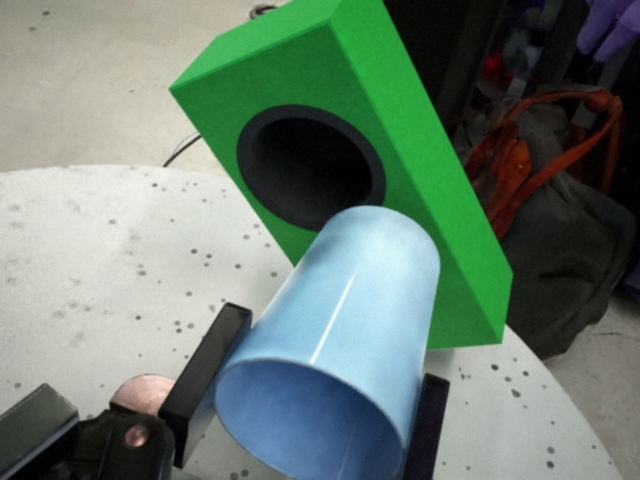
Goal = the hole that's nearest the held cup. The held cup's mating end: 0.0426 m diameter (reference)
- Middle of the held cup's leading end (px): (379, 254)
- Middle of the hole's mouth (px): (309, 173)
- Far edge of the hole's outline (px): (293, 215)
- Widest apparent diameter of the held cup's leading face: 125 px
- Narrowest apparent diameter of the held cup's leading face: 91 px
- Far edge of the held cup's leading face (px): (358, 292)
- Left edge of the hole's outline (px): (250, 146)
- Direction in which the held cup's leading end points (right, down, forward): [0.33, -0.61, 0.73]
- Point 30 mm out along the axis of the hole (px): (278, 230)
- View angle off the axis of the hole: 42°
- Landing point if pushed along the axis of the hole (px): (399, 200)
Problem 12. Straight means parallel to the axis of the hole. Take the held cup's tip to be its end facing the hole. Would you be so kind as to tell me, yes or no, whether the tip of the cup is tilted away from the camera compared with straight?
Yes
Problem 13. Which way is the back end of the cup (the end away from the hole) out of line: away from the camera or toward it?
Toward it
